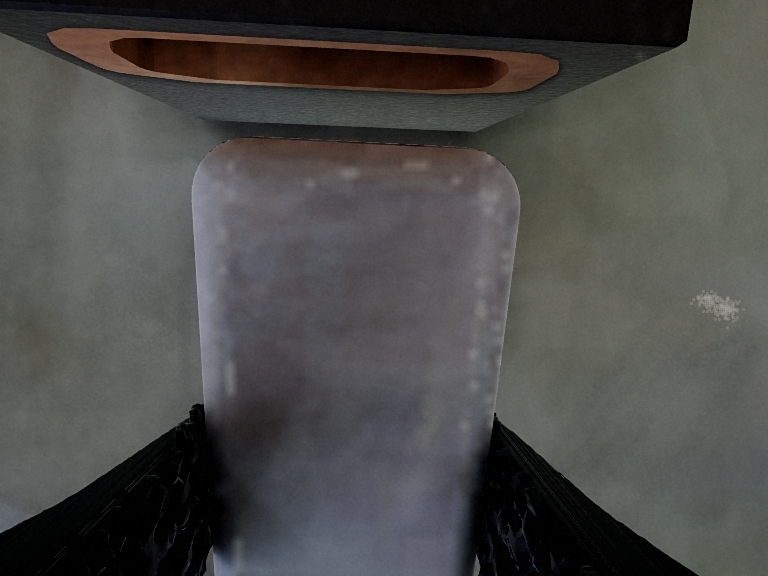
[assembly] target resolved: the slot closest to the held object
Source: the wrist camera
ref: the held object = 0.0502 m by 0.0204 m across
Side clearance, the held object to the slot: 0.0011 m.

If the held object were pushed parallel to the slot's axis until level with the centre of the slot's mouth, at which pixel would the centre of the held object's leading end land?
(362, 77)

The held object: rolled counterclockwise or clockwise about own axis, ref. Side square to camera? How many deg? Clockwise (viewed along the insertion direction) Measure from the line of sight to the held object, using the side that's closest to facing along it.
counterclockwise, 1°

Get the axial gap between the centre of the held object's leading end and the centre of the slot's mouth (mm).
9 mm

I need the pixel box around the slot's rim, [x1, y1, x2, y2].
[111, 38, 508, 89]

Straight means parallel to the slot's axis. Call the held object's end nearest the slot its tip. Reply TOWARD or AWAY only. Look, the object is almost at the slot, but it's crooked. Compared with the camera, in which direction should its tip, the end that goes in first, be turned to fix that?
AWAY

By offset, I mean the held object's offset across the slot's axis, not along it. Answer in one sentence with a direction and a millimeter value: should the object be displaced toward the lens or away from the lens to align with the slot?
It should be displaced 4 mm toward the lens.

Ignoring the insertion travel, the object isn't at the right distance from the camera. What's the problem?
It's too far from the camera.

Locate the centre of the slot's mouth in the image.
(318, 69)

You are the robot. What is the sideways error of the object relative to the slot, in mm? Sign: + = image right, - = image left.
+6 mm

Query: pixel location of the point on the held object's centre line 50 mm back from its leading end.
(350, 427)

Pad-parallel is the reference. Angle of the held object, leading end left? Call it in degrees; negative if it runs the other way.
0

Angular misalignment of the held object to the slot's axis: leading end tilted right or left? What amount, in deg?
right, 1°

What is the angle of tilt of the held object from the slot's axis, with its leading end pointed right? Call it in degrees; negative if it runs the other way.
+1

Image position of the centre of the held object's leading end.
(360, 141)

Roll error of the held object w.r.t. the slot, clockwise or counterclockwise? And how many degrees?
counterclockwise, 2°
